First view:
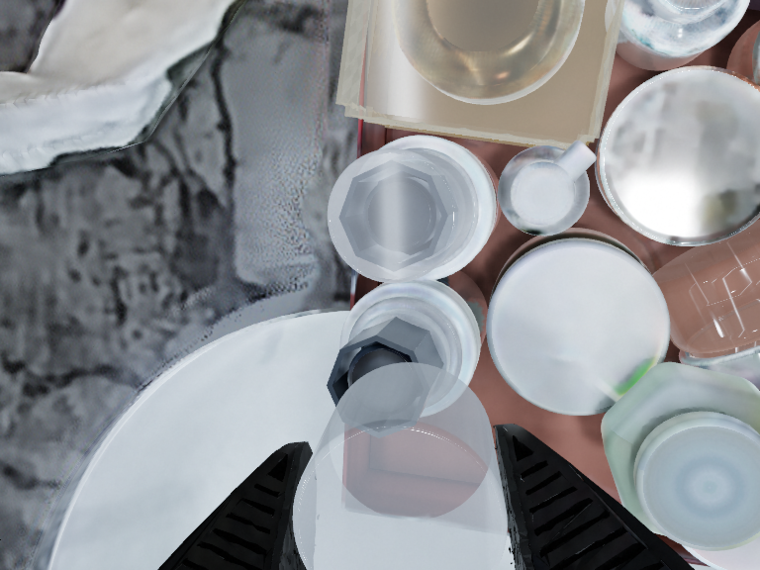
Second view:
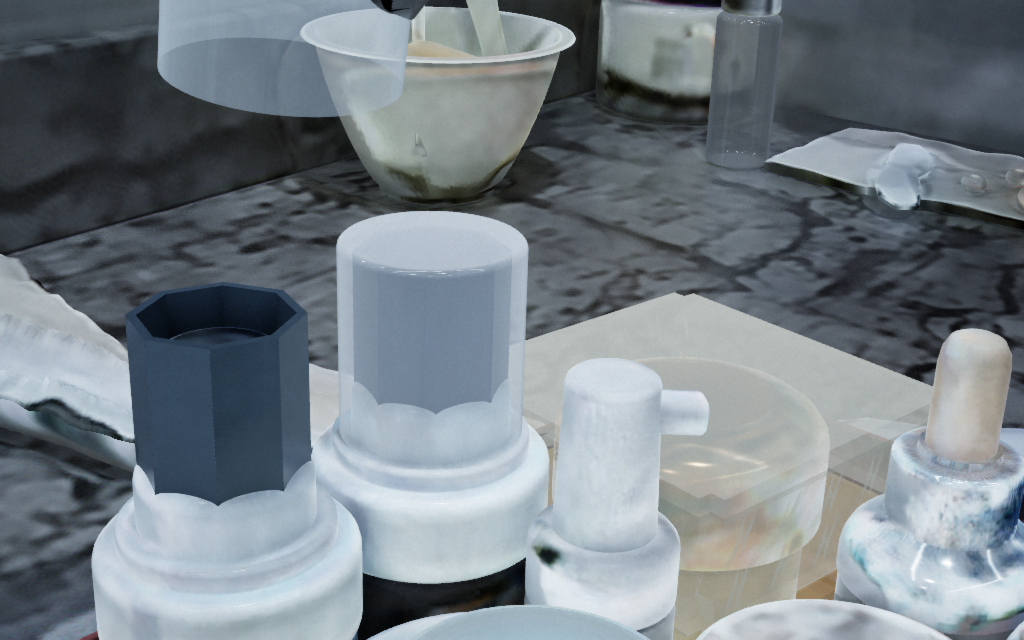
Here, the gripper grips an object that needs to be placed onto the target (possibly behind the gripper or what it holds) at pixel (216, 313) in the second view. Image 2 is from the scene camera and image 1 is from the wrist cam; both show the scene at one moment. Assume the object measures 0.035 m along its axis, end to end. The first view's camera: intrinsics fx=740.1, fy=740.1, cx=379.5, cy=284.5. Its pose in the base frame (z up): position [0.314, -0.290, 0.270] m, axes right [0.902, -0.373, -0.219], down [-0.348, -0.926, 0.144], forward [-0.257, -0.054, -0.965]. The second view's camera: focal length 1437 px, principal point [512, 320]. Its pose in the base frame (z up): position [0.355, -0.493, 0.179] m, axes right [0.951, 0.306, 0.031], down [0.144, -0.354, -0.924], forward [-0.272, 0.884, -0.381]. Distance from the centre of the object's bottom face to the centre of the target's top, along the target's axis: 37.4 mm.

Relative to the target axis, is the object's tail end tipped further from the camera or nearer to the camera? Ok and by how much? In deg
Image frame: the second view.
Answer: Nearer, 5°

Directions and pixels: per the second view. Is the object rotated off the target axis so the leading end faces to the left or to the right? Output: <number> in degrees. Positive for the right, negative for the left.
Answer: -5

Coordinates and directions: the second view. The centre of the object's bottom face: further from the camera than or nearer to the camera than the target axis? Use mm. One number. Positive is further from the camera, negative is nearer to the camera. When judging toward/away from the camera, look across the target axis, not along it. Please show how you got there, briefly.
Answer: The second view: leading end at [282, 74], target at [216, 313]
The first view: leading end at [409, 442], target at [377, 387]
Let g be the gap along the axis, d the offset away from the second view's camera, and s the offset to the right in the second view
s ≈ 10.1 mm
In the second view it looks 30.5 mm out along the axis: 0.93 g + 0.38 d - 0.01 s = 30.5
In the first view it looks 11.3 mm across the axis (right is positive): -1.0 d + 0.04 s = 11.3
Solving: g = 37.4 mm, d = -10.9 mm
So: -10.9
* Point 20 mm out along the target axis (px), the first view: [357, 413]
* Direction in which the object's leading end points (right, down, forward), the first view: [0.09, -0.13, 0.99]
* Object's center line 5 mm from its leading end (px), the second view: [284, 37]
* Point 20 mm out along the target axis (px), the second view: [209, 181]
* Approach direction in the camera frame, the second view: [-0.03, 0.92, 0.38]
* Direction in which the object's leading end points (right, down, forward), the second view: [-0.14, 0.88, 0.45]
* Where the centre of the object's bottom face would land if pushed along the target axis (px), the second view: [290, 340]
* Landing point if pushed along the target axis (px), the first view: [438, 387]

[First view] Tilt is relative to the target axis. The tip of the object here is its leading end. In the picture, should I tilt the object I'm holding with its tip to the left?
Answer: No

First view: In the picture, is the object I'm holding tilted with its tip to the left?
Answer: Yes

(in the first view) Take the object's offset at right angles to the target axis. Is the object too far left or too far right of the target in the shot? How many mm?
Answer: Right, 14.9 mm

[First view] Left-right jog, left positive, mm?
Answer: 14.9 mm
